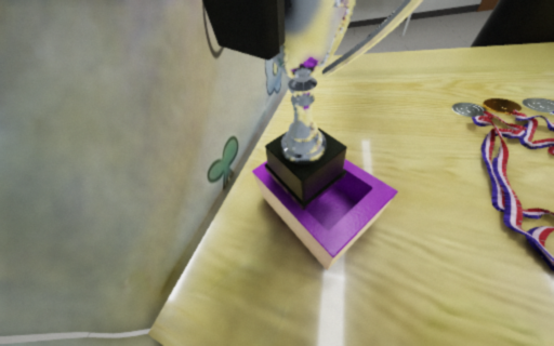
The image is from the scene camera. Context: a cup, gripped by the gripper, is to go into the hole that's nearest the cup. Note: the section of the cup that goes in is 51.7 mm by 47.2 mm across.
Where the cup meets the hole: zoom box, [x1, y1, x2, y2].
[140, 0, 460, 320]
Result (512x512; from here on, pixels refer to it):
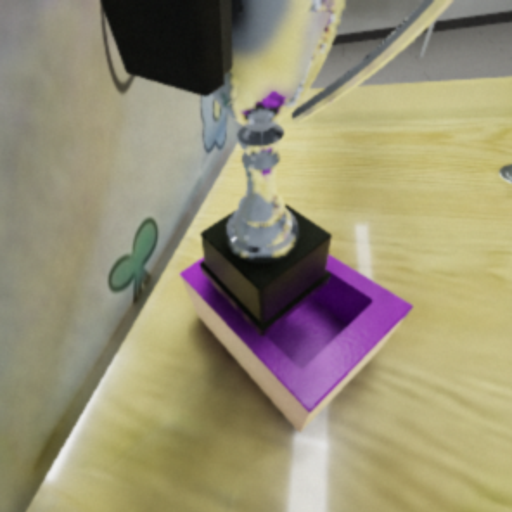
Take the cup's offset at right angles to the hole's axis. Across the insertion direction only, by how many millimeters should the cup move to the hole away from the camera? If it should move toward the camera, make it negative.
-8.8 mm
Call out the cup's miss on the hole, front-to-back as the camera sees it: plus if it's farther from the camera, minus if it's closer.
+8.8 mm
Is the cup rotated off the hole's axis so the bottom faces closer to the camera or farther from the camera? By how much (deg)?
farther, 4.4 degrees
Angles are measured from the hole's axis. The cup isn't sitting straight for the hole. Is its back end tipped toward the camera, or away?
Toward
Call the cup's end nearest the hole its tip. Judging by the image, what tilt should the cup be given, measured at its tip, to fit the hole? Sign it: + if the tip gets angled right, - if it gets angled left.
3.3°
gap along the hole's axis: 5.4 mm
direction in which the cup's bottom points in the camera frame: [0.11, 0.55, 0.83]
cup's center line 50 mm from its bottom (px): (264,207)
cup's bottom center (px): (262,276)
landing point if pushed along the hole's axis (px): (262,282)
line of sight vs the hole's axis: 33.7 degrees
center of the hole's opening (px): (293,296)
